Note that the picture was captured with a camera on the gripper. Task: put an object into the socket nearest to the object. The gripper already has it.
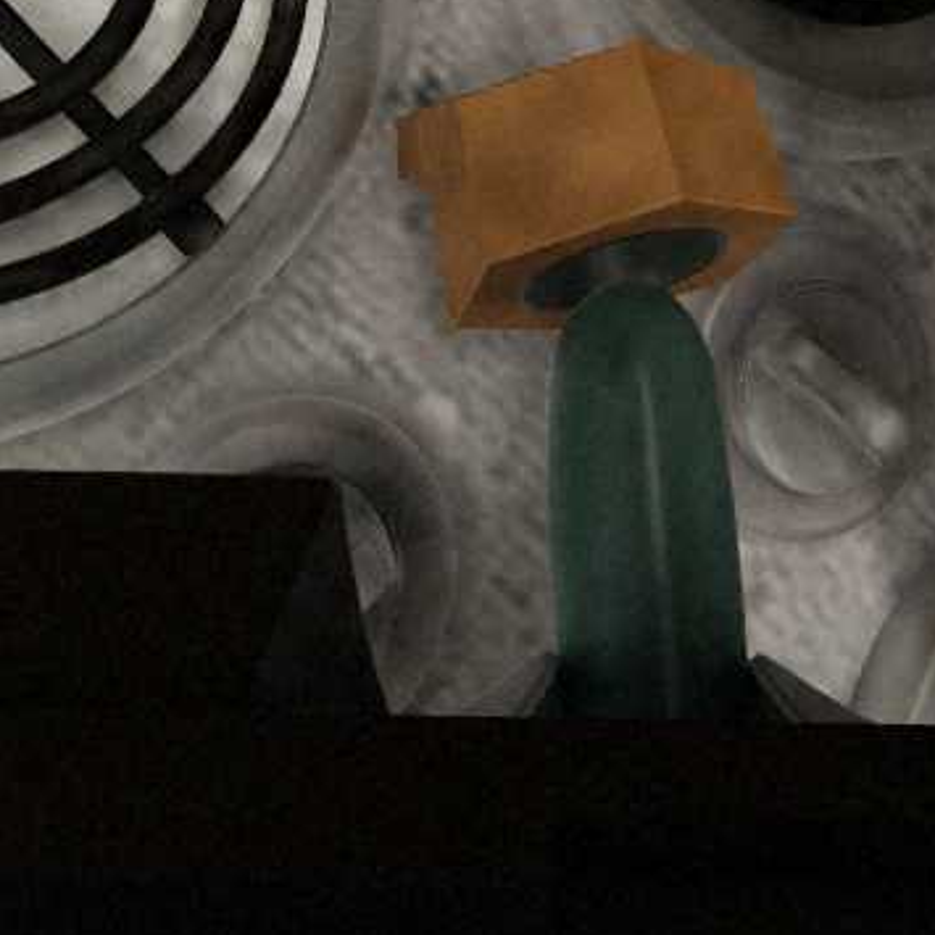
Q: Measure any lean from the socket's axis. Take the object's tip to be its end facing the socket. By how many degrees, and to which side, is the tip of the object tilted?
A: 10° to the right

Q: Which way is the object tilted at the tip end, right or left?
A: Right

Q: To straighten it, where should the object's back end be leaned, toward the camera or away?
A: It should be leaned toward the camera.

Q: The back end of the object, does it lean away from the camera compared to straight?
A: Yes
